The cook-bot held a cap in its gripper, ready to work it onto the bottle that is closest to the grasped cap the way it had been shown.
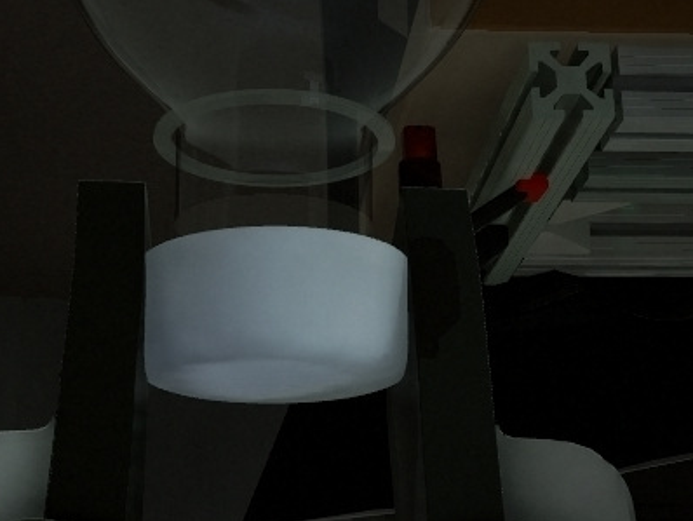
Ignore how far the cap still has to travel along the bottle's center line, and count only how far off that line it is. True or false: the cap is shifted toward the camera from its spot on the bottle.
True
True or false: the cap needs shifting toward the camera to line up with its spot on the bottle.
False
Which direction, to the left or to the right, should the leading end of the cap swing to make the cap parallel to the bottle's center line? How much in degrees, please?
right, 0.7°
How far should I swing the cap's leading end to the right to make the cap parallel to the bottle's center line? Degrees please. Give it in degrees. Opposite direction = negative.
0.7
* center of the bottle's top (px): (273, 228)
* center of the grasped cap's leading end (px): (274, 268)
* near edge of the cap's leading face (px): (274, 224)
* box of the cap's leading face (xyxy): [134, 224, 413, 303]
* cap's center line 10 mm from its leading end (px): (274, 363)
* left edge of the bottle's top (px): (173, 227)
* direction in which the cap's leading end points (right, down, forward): [-0.01, -0.96, 0.28]
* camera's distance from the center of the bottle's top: 15.1 cm
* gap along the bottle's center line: 9 mm
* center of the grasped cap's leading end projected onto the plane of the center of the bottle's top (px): (275, 190)
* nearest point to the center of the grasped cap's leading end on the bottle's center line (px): (272, 300)
